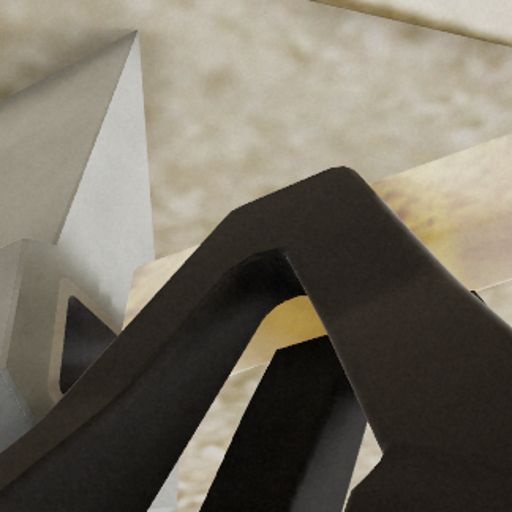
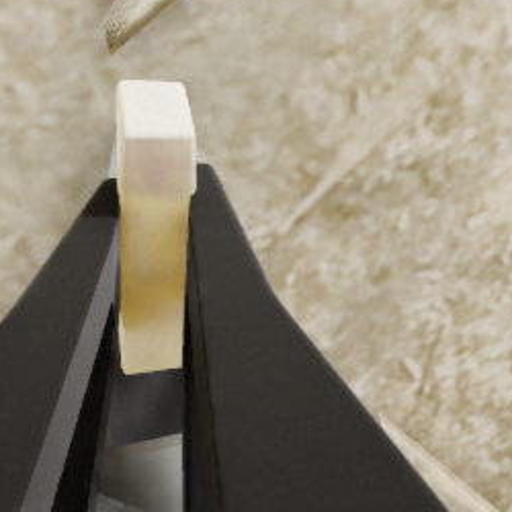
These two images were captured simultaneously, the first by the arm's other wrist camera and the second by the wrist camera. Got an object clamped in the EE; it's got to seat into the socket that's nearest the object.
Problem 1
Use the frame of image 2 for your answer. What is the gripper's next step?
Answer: Tilt the object's rear end 6° away from the camera, pivoting on its leading end. Roll it 2° counterclockwise, as seen from its rear end. Shift the object 4 mm toward the camera. Then guide it straight in.
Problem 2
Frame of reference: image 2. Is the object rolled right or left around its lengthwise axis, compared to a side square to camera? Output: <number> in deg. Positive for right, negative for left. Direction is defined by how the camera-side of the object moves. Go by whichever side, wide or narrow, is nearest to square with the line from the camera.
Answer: +5
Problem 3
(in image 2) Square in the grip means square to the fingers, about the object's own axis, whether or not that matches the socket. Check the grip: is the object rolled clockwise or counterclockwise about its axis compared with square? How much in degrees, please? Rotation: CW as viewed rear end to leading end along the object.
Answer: Counterclockwise, 9°
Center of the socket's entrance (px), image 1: (104, 374)
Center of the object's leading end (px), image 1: (150, 332)
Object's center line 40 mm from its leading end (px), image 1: (494, 213)
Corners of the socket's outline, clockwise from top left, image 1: (69, 291), (145, 360), (139, 458), (56, 390)
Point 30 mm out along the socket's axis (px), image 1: (353, 271)
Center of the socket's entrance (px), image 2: (154, 392)
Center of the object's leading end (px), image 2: (156, 340)
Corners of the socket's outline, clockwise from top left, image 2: (103, 359), (193, 342), (209, 427), (109, 448)
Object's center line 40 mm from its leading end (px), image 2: (156, 143)
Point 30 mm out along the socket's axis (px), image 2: (155, 234)
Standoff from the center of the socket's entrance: 5 mm
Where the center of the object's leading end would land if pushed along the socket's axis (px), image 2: (156, 364)
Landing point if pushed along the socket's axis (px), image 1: (111, 348)
